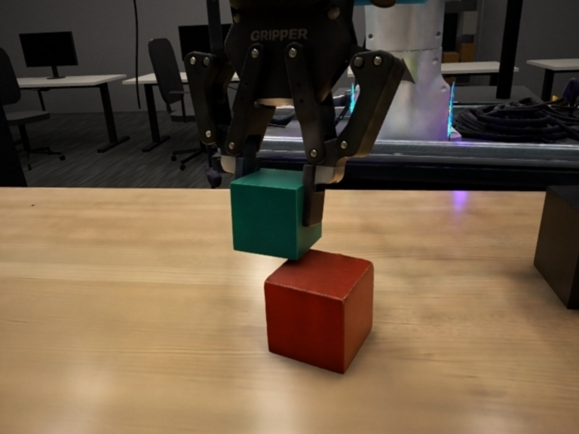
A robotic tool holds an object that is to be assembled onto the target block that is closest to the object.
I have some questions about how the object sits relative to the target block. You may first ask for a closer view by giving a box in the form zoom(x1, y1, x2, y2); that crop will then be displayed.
zoom(160, 80, 420, 340)
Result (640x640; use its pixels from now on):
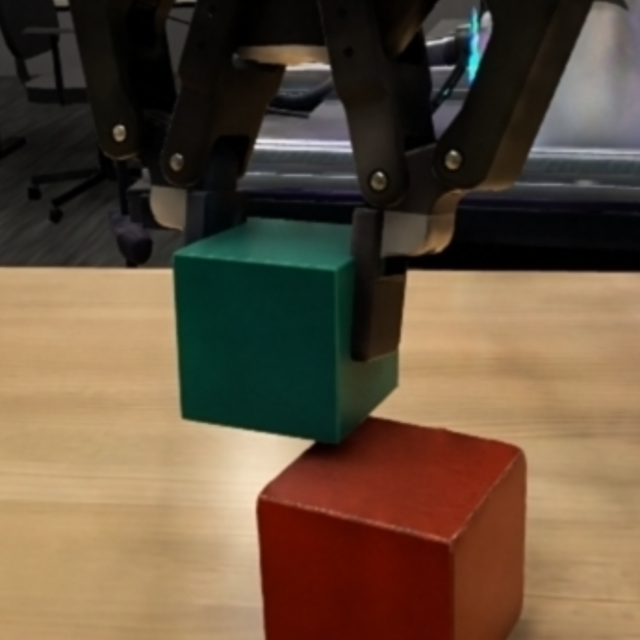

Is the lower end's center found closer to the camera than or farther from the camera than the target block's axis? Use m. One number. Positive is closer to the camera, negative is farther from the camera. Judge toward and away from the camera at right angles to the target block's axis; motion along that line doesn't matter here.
-0.0325

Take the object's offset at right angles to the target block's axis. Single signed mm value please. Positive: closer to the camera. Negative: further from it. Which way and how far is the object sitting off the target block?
-32.5

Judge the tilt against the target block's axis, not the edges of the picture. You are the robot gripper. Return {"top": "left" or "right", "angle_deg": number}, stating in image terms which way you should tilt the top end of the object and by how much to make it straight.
{"top": "left", "angle_deg": 1.8}

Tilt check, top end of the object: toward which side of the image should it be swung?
Left

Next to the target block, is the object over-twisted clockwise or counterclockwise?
counterclockwise

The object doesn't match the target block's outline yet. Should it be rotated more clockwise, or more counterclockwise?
It should be rotated more clockwise.

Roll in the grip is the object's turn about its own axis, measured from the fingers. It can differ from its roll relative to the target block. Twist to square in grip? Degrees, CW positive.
+5.4°

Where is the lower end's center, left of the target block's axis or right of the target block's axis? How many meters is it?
0.0254 m left

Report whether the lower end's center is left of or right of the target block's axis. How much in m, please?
0.0254 m left

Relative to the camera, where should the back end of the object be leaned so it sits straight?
Toward the camera

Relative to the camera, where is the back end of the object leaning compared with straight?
Away from the camera

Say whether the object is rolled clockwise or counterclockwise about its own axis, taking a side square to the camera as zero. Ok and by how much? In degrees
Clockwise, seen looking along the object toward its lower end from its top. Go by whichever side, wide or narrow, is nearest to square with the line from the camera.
24.0° clockwise
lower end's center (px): [293, 403]
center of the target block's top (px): [395, 468]
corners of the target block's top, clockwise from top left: [252, 493], [348, 409], [529, 444], [453, 541]
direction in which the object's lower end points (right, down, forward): [0.01, 0.95, 0.31]
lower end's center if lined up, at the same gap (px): [394, 456]
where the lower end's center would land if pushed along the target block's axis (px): [293, 413]
